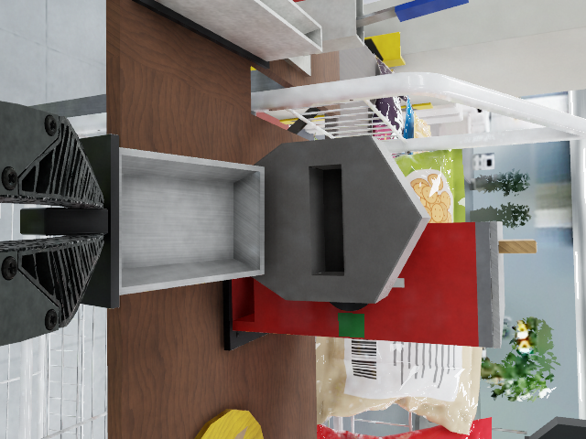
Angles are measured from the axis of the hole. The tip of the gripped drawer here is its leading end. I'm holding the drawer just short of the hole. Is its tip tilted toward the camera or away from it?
Toward the camera.
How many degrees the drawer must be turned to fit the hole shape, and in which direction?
2° counterclockwise
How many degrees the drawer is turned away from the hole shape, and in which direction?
2° clockwise
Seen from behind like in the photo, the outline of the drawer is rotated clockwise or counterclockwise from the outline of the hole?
clockwise
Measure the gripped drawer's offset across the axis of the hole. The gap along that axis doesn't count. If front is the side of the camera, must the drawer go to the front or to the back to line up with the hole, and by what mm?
To the front, 39.1 mm.
